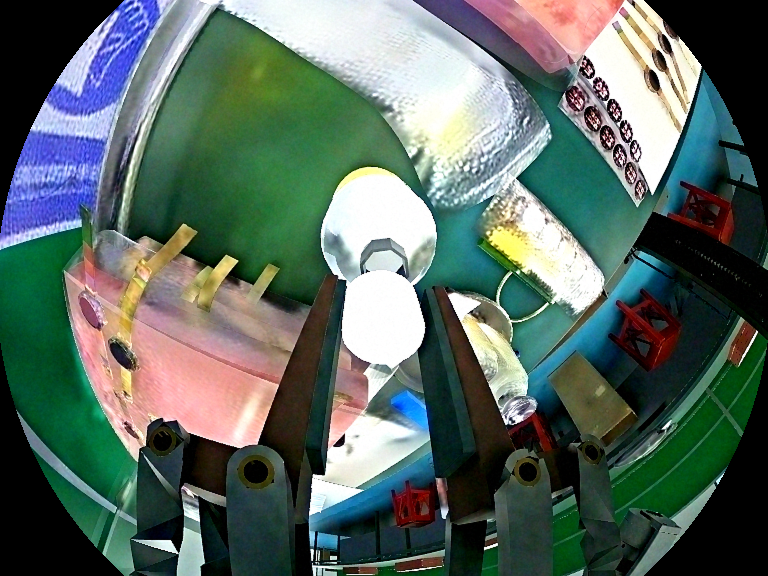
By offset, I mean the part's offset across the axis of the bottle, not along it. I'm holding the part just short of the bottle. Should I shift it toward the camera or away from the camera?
I should shift it toward the camera.
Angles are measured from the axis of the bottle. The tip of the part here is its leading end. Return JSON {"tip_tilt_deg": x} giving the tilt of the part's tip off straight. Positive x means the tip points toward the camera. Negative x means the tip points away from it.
{"tip_tilt_deg": 5}
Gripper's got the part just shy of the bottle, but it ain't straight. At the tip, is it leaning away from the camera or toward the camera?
Toward
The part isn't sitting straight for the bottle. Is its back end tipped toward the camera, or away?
Away
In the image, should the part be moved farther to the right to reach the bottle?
Yes
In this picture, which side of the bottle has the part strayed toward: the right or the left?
It has strayed toward the left.
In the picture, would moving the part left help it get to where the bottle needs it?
No
